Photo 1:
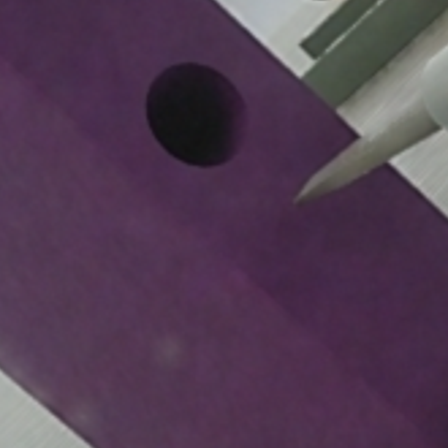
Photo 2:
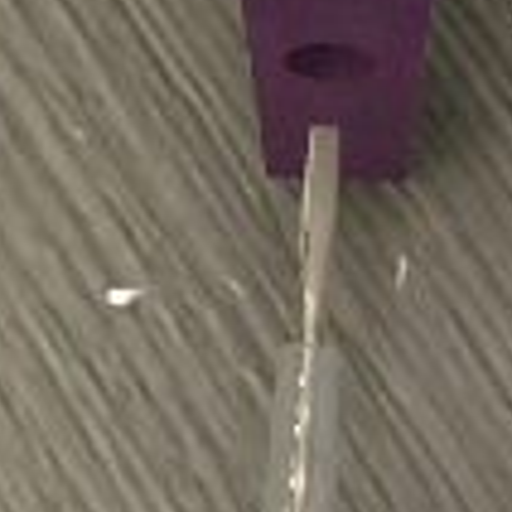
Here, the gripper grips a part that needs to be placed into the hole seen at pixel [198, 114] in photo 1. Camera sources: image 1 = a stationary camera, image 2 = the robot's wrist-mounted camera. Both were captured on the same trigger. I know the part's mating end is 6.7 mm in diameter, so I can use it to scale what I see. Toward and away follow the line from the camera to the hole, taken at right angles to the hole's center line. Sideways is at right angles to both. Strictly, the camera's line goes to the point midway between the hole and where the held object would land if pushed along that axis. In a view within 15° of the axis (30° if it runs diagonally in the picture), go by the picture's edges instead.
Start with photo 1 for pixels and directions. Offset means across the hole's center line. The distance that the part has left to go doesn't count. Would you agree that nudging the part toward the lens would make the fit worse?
No
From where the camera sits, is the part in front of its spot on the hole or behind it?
behind
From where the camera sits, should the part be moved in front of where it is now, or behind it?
in front
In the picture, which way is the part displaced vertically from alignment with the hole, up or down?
Down
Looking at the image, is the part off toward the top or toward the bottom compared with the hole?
It's off toward the bottom of the image.
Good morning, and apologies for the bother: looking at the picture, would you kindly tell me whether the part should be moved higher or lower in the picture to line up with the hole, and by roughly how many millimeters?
Higher, by 10 mm
